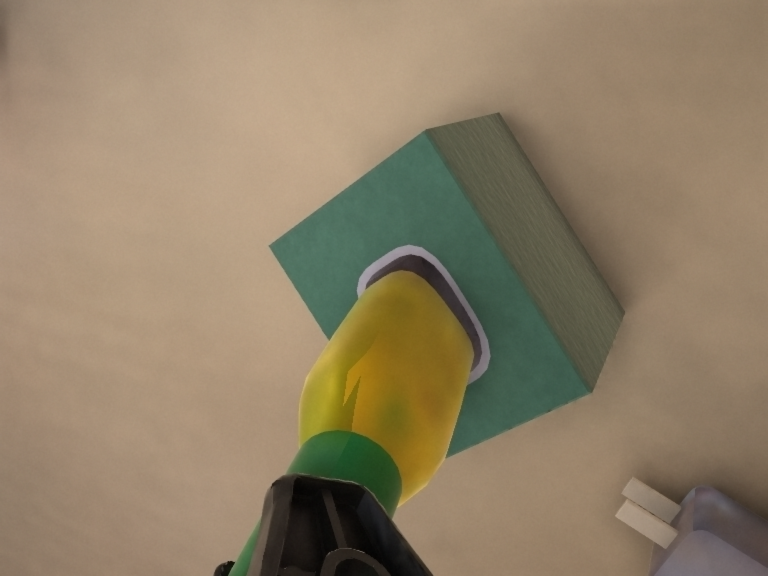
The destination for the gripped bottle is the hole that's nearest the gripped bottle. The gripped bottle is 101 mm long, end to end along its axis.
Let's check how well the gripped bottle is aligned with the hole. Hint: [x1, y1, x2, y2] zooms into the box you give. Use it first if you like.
[200, 120, 590, 510]
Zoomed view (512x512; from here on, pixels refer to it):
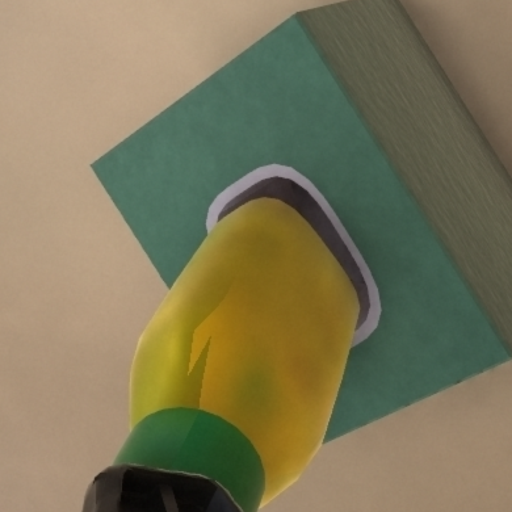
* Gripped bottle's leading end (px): [285, 272]
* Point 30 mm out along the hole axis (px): [218, 328]
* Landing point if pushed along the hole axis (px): [294, 264]
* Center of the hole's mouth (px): [291, 266]

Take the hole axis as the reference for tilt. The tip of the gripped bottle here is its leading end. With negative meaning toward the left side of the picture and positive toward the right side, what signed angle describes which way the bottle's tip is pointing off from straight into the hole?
-10°

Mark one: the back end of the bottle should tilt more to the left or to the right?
left

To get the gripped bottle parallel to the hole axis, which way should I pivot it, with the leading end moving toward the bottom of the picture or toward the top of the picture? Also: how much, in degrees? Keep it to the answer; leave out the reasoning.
Down, 6°
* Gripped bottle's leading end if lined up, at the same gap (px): [281, 273]
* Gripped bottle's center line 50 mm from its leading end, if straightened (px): [141, 395]
